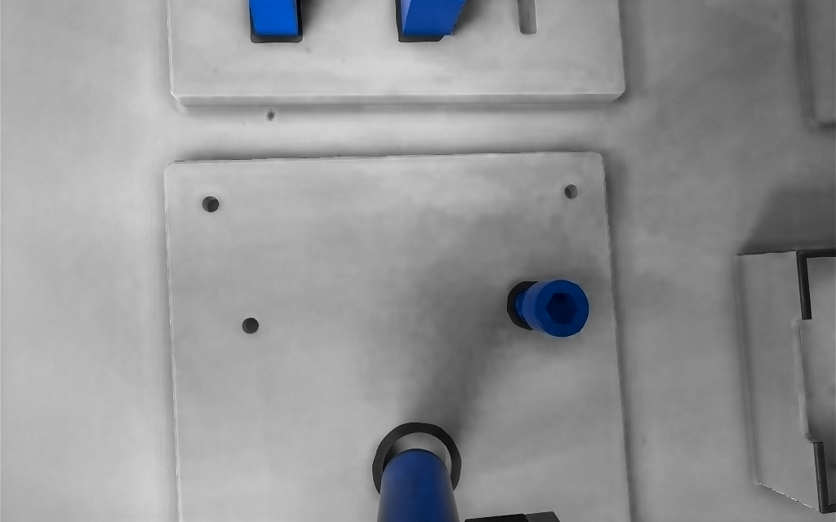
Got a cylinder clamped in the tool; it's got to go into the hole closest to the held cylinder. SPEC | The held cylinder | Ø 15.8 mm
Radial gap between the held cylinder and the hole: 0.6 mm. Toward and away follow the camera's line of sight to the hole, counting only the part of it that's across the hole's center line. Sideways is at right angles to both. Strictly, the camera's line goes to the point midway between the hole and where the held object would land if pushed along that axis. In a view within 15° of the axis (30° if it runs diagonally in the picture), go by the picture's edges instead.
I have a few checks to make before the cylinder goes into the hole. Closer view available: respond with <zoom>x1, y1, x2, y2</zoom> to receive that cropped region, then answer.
<zoom>330, 362, 490, 522</zoom>
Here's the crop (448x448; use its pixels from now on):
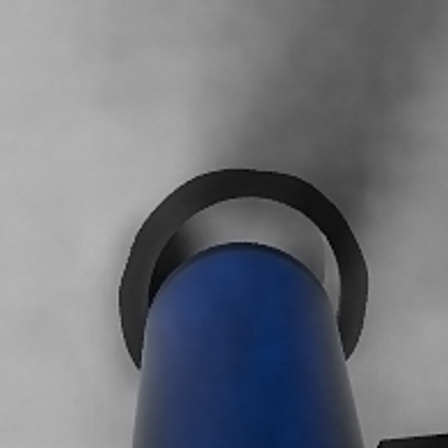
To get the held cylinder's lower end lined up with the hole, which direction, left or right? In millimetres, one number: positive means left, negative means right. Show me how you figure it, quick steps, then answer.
Leading end at [241, 337], hole at [246, 296]
Gap along the axis ≈ 7.4 mm
Pushed straight in, it lands at [229, 303]
Its miss has a component of 18.2 px left
Scale that way ≈ 11.62 px/mm
Offset = 18.2 / 11.62 = 1.6 mm
=> -1.6
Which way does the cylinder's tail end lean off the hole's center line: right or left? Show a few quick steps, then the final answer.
Leading end at [241, 337]
10 mm back along its center line: [244, 392]
If it were straight, that would be at [260, 390]
The difference has a component of 16.0 px left
At about 13.61 px/mm, that's 16.0 / 13.61 = 1.2 mm
Its tail end leans asin(1.2 / 10) = 7° that way, so its leading end points right
=> Left
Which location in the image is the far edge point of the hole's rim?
[280, 388]
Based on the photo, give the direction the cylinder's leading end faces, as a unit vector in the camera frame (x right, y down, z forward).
[-0.03, 0.03, 1.00]
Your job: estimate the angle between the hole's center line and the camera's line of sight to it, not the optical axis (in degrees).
22°
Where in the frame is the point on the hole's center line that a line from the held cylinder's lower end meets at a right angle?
[259, 330]
